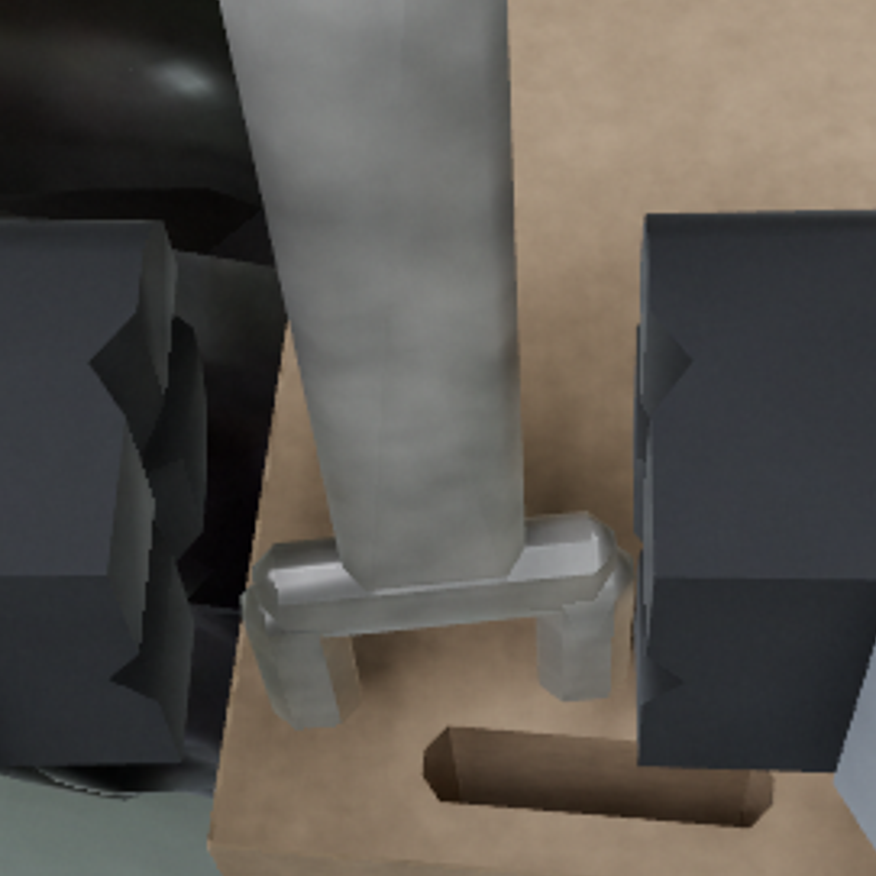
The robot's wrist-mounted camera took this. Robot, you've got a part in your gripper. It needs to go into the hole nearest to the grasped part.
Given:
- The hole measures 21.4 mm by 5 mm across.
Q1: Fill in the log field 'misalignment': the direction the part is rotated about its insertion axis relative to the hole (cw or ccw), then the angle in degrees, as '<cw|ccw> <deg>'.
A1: ccw 11.4
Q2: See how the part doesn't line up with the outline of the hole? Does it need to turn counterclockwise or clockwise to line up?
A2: clockwise
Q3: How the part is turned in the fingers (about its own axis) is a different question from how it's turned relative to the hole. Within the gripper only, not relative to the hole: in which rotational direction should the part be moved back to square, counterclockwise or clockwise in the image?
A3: Clockwise
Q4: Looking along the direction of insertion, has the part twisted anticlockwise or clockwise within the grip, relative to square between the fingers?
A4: anticlockwise
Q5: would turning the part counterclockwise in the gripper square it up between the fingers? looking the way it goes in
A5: no
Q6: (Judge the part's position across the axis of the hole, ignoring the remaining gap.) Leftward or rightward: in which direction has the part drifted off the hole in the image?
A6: Leftward
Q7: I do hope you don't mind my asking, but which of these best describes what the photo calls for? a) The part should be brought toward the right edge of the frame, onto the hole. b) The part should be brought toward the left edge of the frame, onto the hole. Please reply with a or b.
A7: a
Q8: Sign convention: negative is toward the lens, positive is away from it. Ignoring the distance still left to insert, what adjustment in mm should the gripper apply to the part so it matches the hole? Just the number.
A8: -1.9
